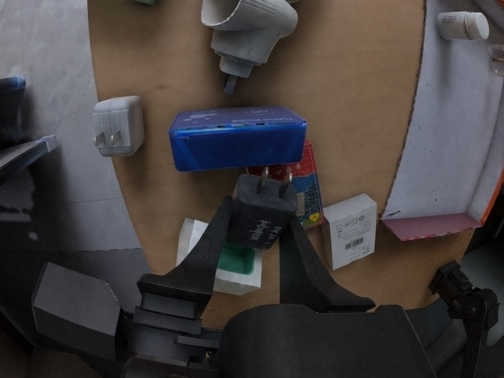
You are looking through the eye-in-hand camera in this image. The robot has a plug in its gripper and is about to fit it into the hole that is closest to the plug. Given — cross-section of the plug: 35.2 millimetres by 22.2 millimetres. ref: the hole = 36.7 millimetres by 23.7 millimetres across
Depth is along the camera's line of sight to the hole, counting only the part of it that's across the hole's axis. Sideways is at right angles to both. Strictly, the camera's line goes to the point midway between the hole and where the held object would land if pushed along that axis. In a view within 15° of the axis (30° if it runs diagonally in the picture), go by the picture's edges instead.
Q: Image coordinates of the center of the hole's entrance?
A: [230, 255]
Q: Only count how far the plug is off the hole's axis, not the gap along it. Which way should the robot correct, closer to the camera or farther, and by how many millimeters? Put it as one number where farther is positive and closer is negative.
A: -8 mm
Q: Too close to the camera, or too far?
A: Too far.
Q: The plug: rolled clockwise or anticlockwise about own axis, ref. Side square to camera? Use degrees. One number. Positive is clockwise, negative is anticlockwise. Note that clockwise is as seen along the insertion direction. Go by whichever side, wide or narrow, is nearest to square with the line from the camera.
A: -21
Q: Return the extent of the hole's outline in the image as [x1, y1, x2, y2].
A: [206, 236, 253, 273]
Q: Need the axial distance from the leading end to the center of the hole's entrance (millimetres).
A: 24 mm
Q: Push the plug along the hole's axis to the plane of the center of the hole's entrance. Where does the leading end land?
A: [233, 245]
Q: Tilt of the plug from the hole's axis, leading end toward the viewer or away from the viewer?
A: Away
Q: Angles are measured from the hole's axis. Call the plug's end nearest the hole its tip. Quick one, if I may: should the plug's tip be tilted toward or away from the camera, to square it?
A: Toward
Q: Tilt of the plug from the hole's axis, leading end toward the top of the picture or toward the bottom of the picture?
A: Down
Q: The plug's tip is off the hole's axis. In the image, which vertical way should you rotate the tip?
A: Up
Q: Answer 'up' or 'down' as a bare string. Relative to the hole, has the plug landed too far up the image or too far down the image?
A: up
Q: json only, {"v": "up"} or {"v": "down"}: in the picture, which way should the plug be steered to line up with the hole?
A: {"v": "down"}
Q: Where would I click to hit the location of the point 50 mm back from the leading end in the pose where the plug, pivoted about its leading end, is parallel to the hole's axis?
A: [288, 198]
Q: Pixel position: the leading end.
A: [247, 233]
